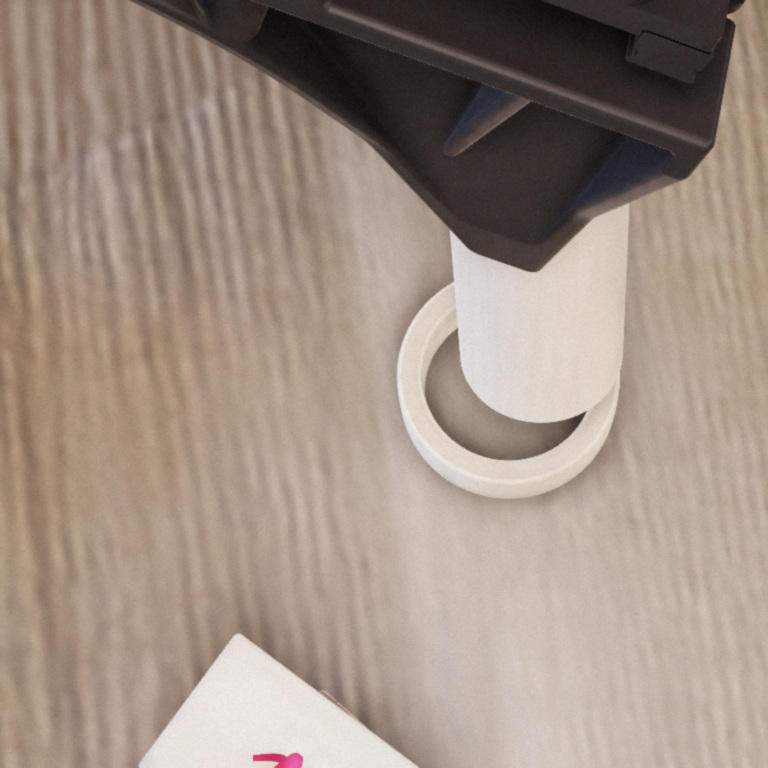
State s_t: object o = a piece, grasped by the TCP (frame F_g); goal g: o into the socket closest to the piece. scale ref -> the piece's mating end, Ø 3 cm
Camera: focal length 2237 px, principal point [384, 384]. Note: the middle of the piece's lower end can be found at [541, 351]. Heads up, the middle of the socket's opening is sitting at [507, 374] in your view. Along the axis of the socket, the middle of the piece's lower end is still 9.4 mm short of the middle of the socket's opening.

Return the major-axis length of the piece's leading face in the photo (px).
163

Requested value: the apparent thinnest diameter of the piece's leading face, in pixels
139

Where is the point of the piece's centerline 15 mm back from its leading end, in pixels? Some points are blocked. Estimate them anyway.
[540, 309]

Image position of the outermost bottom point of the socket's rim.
[509, 461]

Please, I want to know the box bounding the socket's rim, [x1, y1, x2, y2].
[420, 289, 596, 460]

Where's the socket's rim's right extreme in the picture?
[597, 373]

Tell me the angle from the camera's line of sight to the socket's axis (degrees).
14

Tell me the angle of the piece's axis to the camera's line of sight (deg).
30

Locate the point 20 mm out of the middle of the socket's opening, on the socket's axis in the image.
[508, 347]

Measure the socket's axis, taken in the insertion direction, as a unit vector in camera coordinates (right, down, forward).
[0.05, 0.24, 0.97]

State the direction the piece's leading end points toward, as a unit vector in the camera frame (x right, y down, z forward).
[0.07, 0.49, 0.87]

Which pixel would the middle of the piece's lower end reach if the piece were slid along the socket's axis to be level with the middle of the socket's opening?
[540, 364]

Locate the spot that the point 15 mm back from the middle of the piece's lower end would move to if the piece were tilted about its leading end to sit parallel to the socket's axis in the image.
[542, 330]

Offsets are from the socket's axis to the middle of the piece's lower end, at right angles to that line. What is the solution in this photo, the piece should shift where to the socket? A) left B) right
A

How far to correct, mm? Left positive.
6.1 mm

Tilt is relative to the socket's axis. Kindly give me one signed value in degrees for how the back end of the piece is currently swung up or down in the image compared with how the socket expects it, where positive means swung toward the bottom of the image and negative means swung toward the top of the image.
-16°

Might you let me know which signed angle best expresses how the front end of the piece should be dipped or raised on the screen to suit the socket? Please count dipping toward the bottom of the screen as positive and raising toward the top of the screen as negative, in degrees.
-16°

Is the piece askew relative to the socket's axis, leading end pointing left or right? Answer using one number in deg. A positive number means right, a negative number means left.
1

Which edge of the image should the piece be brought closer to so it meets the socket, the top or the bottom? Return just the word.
bottom

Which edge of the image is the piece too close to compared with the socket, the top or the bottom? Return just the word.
top
